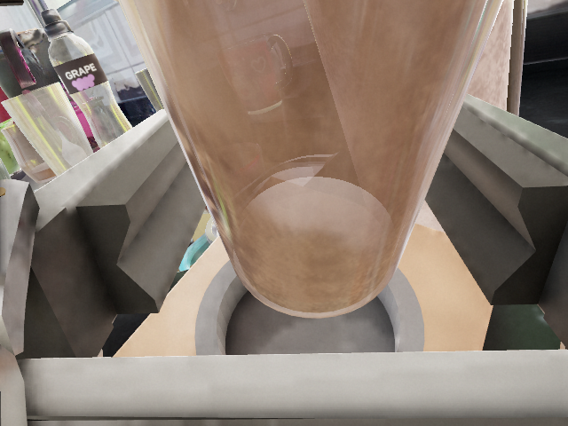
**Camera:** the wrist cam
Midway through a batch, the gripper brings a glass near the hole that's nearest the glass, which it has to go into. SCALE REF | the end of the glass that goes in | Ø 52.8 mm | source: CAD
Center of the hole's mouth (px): (306, 314)
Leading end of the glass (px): (313, 245)
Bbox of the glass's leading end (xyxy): [233, 188, 396, 320]
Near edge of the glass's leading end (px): (320, 320)
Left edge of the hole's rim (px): (216, 319)
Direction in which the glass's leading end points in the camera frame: [0.07, 0.67, 0.74]
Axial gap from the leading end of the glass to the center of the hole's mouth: 10.4 mm
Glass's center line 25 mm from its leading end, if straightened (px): (310, 186)
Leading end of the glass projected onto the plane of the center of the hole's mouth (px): (314, 264)

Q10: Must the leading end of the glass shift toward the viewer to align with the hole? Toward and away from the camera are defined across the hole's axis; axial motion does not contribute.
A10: Yes

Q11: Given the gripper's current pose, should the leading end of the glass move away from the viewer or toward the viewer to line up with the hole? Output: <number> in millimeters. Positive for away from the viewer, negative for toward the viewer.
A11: -17.9

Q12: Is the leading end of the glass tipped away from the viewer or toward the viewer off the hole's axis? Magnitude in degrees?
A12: Away, 1°

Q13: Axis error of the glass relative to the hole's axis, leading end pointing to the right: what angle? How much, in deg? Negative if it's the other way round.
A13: -1

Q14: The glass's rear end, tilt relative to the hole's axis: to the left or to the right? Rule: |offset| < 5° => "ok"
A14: ok
